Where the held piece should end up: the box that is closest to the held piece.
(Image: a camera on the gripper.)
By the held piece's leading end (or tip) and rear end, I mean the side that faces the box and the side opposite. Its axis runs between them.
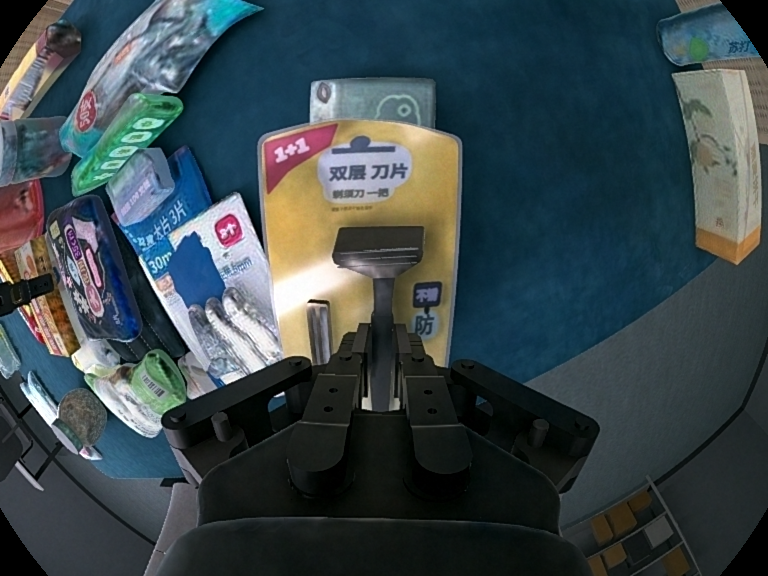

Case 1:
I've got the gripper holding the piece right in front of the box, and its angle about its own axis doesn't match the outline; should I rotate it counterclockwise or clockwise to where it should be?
Rotate it 2° clockwise.

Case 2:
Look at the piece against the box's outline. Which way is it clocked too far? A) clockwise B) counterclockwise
B

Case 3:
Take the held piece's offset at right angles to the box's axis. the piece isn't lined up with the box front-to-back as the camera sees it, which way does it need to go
back, away from the camera
